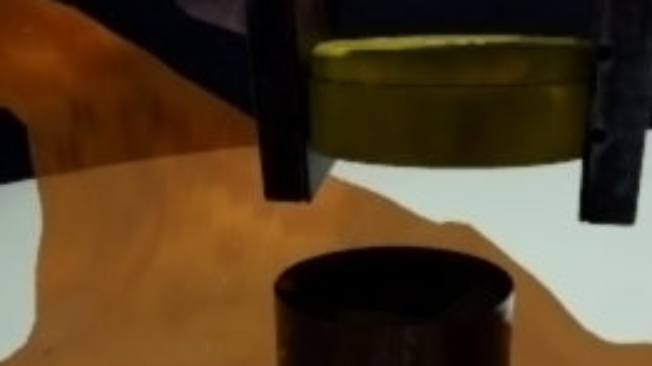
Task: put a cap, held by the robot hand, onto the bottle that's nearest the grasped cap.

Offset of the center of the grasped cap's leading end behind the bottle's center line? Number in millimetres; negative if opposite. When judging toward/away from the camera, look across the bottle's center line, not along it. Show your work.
Bottom at [448, 147], bottle at [392, 281]
Gap along the axis ≈ 14.9 mm
Pushed straight on, it lands at [446, 245]
Its miss has a component of 36.0 px away from the viewer
Scale that way ≈ 2.25 px/mm
Offset = 36.0 / 2.25 = 16.0 mm
Final answer: 16.0
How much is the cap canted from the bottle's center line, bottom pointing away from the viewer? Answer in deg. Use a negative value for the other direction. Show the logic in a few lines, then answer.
If it were straight, the cap would be seen about 77° from end-on
It's seen about 82° from end-on
Its upper end leans 82 - 77 = 5° away from the viewer, so its bottom points toward the viewer
Final answer: -5
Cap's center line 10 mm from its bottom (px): [452, 76]
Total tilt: 5°
